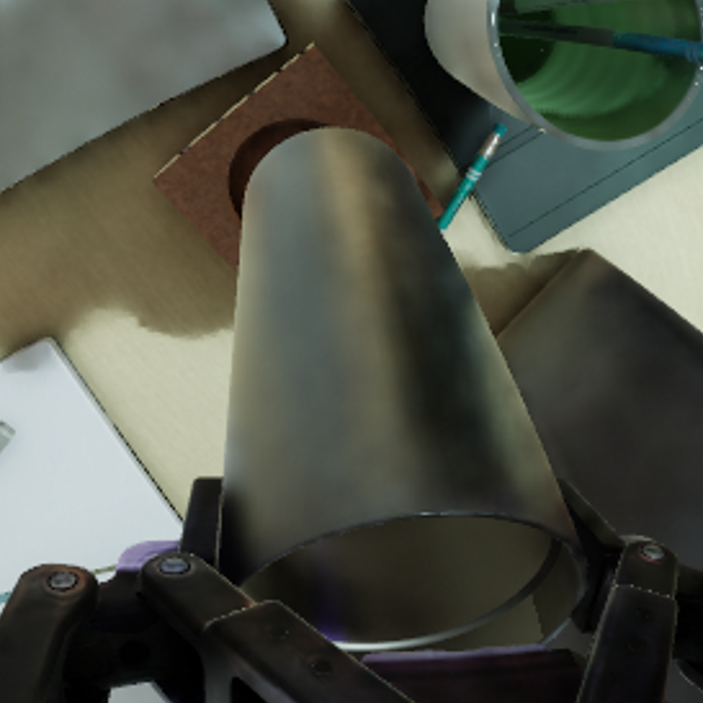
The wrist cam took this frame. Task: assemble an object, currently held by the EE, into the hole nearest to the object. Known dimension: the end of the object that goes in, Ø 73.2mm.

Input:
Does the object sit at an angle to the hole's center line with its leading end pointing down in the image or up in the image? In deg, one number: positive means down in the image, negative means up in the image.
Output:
-11

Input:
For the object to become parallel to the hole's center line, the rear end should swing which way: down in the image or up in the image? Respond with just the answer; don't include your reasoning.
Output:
up

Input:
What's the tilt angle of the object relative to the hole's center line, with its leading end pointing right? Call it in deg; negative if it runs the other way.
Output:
-3

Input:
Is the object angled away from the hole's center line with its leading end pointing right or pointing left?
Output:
left

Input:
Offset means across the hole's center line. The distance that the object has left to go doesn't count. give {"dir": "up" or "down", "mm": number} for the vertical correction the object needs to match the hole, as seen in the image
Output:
{"dir": "down", "mm": 10.0}

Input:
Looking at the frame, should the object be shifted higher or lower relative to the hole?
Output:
Lower

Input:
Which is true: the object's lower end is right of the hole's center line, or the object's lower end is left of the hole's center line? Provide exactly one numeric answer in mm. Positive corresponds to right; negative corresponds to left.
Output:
13.8
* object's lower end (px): [330, 207]
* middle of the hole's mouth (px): [297, 190]
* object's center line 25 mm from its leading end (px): [336, 235]
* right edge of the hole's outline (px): [370, 193]
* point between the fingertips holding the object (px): [379, 494]
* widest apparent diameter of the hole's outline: 146 px
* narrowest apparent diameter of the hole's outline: 139 px
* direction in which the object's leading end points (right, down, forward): [0.00, -0.66, 0.75]
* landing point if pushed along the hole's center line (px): [324, 172]
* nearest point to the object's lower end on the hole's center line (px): [297, 228]
